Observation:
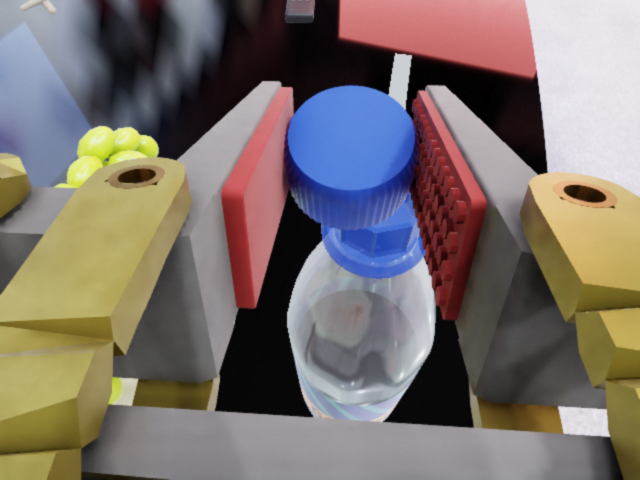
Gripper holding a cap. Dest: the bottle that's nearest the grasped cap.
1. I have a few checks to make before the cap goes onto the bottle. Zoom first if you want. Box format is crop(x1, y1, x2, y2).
crop(190, 20, 450, 280)
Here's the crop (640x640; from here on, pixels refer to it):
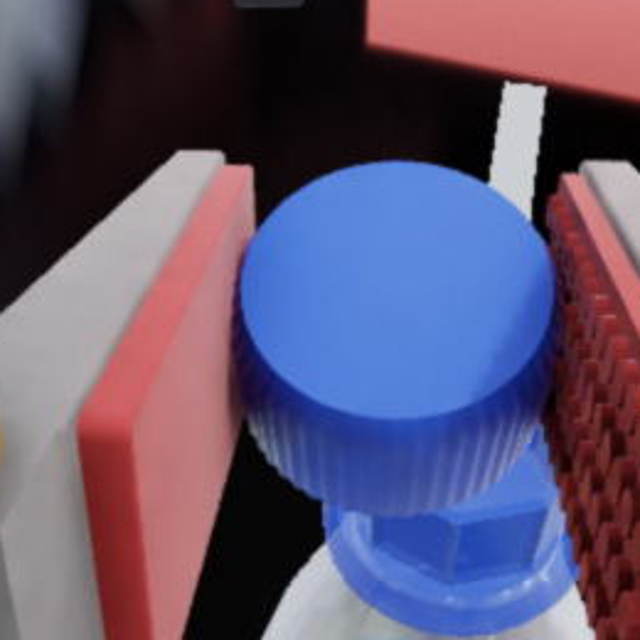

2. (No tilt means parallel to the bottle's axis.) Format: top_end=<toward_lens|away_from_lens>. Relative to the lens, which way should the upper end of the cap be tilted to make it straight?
top_end=away_from_lens

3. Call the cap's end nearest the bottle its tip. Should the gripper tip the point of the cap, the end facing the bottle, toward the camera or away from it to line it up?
Toward the camera

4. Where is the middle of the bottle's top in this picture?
(471, 427)

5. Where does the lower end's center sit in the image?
(391, 380)

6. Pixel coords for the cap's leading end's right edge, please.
(543, 396)

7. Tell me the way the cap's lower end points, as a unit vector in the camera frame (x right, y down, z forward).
[0.04, 0.39, 0.92]

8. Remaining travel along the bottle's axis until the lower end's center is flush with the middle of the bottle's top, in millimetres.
6.8 mm

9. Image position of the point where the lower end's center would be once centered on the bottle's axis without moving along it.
(478, 384)

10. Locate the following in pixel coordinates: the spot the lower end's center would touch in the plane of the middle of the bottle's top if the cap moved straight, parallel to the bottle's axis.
(389, 423)
